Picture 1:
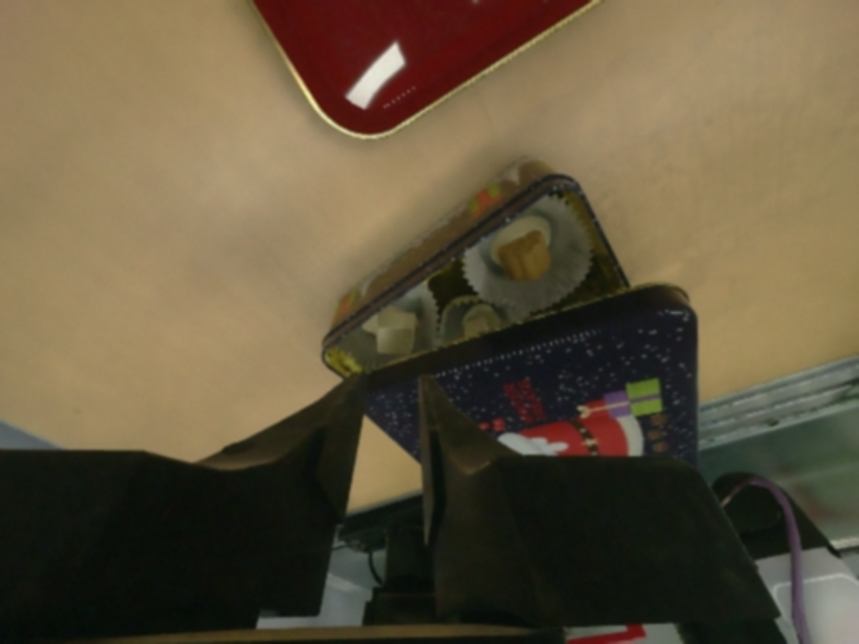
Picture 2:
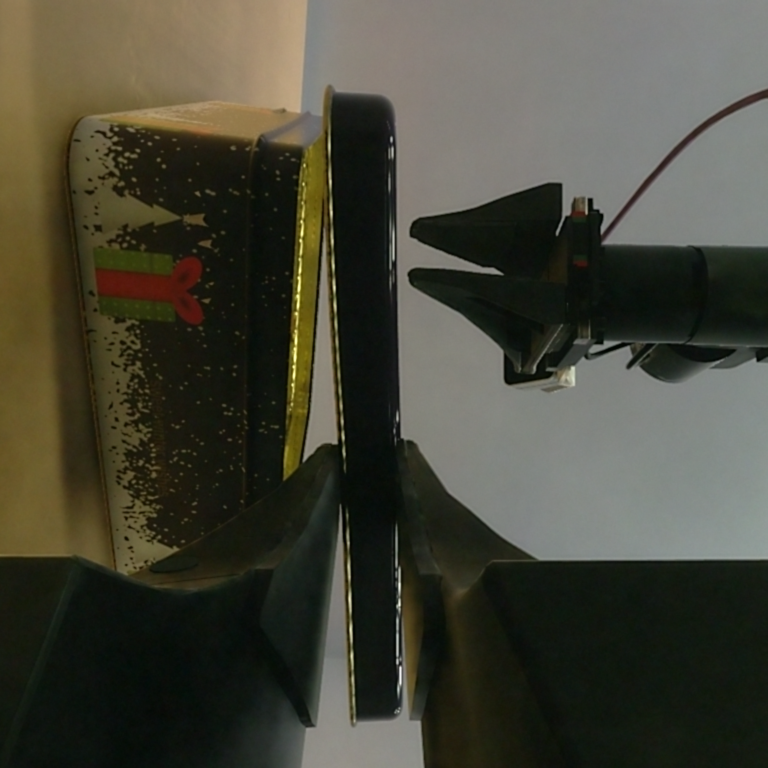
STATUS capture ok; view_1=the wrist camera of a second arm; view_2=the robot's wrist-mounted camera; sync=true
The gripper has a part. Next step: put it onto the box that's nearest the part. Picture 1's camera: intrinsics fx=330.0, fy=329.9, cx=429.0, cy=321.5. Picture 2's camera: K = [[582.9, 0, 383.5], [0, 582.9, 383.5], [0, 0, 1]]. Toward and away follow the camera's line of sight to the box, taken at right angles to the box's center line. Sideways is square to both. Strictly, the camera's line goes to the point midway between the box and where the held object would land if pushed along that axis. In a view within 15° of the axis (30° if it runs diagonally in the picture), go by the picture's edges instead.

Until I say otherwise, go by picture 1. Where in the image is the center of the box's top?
(503, 369)
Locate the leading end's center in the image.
(533, 421)
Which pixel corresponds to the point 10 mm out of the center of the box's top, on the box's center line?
(506, 381)
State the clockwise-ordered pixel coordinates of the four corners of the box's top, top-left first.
(309, 357), (576, 167), (677, 380), (467, 468)
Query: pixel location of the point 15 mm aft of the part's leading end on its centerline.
(537, 443)
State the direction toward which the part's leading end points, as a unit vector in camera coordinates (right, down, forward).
[0.06, -0.67, 0.74]
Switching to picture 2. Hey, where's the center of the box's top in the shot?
(307, 340)
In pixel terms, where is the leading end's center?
(349, 375)
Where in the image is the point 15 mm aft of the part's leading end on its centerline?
(388, 374)
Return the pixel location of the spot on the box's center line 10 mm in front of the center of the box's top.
(330, 342)
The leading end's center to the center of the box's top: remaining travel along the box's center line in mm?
18.7 mm
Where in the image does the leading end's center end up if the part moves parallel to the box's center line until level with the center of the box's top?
(300, 370)
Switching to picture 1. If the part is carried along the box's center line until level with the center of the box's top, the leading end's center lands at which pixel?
(526, 398)
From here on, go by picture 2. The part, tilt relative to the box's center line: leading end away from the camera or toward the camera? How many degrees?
away, 4°
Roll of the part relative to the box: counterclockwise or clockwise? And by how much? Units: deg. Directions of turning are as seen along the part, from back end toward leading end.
clockwise, 11°
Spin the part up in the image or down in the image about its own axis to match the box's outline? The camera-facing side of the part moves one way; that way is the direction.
down
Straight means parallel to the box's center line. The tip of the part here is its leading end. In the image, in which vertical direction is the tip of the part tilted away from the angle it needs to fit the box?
Down
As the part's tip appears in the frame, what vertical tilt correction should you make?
Tip tilted up
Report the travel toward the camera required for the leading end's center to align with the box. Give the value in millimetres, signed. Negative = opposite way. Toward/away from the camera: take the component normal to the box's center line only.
-33.0
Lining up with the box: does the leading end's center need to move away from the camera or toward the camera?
away
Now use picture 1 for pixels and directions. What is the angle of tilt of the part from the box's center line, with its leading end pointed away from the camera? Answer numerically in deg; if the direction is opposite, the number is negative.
-3
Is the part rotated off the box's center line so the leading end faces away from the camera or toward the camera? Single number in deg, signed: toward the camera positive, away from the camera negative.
3
